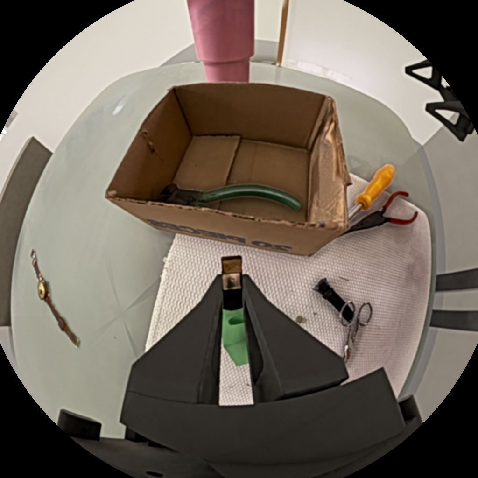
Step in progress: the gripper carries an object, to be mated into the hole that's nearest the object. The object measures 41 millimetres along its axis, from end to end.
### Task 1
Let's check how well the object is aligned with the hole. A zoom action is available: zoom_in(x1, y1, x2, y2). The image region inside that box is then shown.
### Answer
zoom_in(170, 220, 280, 330)
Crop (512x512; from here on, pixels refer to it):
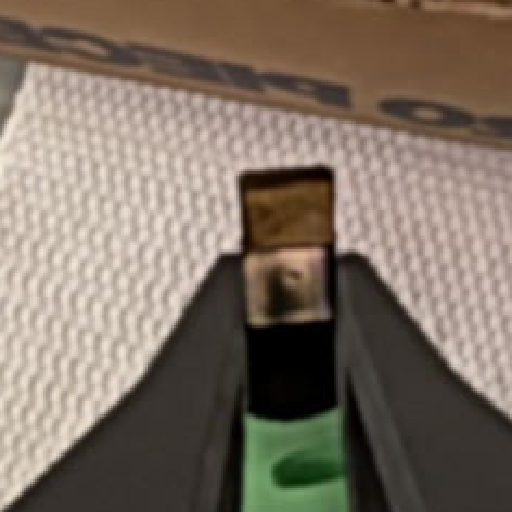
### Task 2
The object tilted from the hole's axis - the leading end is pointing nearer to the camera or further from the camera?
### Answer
further
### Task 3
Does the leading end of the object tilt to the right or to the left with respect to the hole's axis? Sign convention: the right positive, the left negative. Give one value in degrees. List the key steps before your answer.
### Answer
Leading end at [295, 414]
30 mm back along its center line: [288, 246]
If it were straight, that would be at [228, 251]
The difference has a component of 57.9 px to the right
At about 7.88 px/mm, that's 57.9 / 7.88 = 7.3 mm
Its rear end leans asin(7.3 / 30) = 14° that way, so its leading end points to the left
Answer: -14
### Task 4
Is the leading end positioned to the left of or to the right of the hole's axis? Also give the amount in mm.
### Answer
left, 4.6 mm
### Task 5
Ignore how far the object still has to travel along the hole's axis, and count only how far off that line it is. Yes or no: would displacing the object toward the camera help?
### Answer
Yes
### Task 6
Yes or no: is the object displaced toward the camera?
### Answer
No
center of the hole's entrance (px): [346, 456]
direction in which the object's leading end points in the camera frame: [0.01, 0.92, 0.39]
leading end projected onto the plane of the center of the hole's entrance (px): [306, 441]
